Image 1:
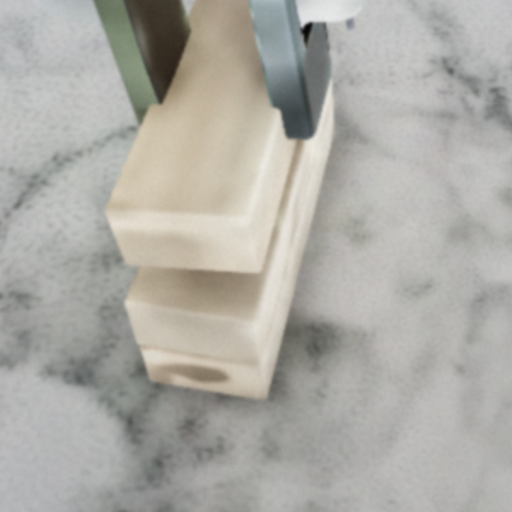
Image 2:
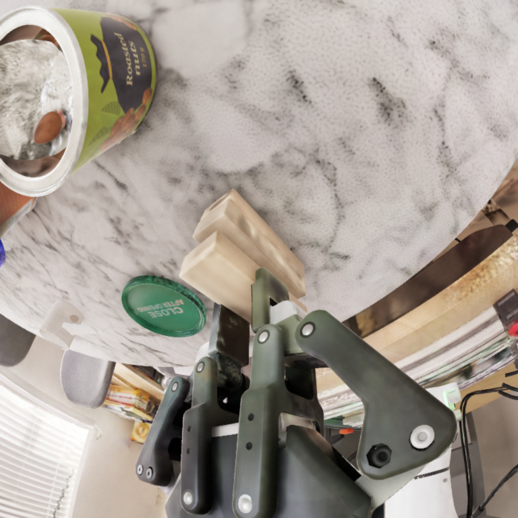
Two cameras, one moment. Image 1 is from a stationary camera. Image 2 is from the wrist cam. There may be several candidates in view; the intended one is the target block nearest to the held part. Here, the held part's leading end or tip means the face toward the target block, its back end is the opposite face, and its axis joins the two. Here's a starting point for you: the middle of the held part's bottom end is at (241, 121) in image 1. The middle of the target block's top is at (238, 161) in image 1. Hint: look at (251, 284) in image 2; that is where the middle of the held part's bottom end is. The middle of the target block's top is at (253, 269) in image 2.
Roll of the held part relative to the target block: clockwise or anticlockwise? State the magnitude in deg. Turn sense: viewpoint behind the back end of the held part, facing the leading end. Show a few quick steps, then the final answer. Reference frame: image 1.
Across its leading end, its midline runs from (182, 119) to (302, 123)
Matched to the target block, that would run from (182, 118) to (302, 124)
So it's rolled about 1° anticlockwise
Answer: anticlockwise, 1°
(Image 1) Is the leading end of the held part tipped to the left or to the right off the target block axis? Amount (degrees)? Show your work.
Leading end at (241, 121)
10 mm back along its center line: (232, 84)
If it were straight, that would be at (237, 85)
The difference has a component of 4.7 px to the left
At about 5.2 px/mm, that's 4.7 / 5.2 = 0.9 mm
Its back end leans asin(0.9 / 10) = 5° that way, so its leading end points to the right
Answer: right, 5°
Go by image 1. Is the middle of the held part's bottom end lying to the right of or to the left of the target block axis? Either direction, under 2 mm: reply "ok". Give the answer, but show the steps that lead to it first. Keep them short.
Leading end at (241, 121), target block at (238, 161)
Gap along the axis ≈ 11.0 mm
Pushed straight on, it lands at (245, 158)
Its miss has a component of 7.1 px to the right
Scale that way ≈ 4.83 px/mm
Offset = 7.1 / 4.83 = 1.5 mm
Answer: ok
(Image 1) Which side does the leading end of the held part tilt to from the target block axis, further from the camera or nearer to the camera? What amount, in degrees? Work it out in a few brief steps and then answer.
If it were straight, the held part would be seen about 44° from end-on
It's seen about 48° from end-on
Its back end leans 48 - 44 = 4° further from the camera, so its leading end points nearer to the camera
Answer: nearer, 4°
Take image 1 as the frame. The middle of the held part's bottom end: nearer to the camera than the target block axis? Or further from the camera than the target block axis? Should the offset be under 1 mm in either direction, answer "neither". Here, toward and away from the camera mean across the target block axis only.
neither
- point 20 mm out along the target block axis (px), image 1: (230, 92)
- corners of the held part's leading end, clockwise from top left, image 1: (226, 6), (333, 7), (261, 275), (124, 266)
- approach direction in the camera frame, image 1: [0.02, 0.68, 0.73]
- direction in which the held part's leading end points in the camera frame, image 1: [0.12, 0.72, 0.69]
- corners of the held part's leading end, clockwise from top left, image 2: (183, 257), (217, 229), (306, 306), (275, 323)
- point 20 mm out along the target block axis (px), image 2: (250, 295)
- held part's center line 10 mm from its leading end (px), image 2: (251, 298)
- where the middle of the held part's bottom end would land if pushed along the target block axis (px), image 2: (252, 270)
